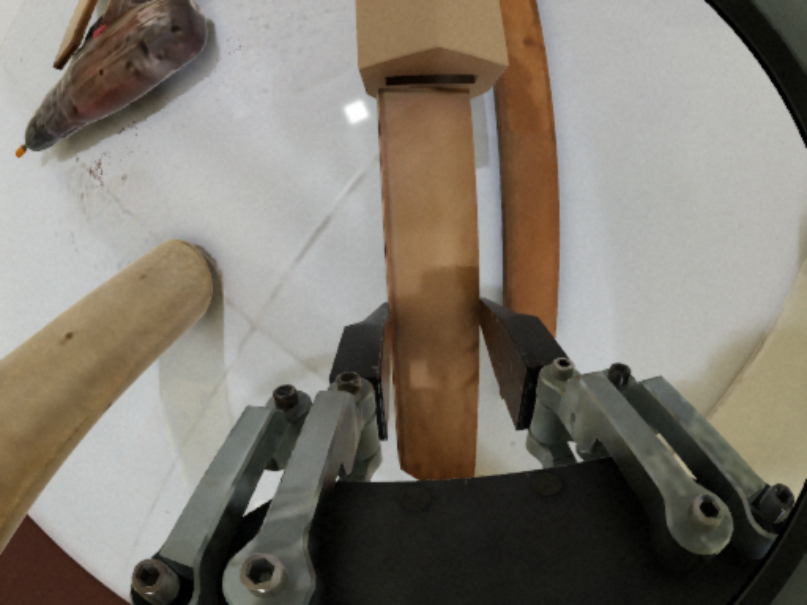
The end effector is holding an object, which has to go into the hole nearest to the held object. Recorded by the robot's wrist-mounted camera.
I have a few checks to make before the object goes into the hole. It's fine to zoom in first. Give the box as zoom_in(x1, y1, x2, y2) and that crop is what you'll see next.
zoom_in(220, 40, 610, 430)
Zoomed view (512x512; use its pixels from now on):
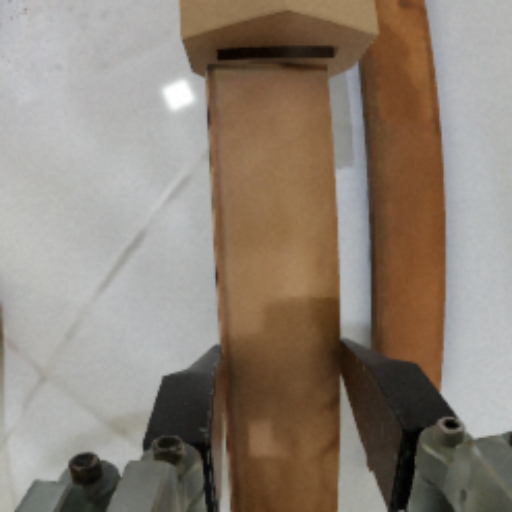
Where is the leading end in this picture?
(265, 66)
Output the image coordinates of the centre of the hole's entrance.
(277, 52)
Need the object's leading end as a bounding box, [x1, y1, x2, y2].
[205, 59, 327, 74]
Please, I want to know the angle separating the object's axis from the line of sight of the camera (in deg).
68°
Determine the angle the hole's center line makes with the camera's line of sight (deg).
69°
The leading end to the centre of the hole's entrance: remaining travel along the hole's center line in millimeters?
4.6 mm
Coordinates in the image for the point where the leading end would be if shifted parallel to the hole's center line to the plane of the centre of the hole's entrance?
(264, 52)
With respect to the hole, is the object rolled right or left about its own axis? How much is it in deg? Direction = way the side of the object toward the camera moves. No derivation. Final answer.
right, 9°
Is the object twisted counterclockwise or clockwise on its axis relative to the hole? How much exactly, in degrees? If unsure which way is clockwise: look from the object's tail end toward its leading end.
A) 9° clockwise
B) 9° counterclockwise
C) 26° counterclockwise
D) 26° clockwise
A
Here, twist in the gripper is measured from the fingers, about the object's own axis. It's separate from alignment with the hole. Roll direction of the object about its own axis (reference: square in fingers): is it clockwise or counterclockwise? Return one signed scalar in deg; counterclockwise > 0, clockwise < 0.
-9
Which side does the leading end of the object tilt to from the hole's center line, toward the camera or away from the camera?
away
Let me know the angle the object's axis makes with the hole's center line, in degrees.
3°
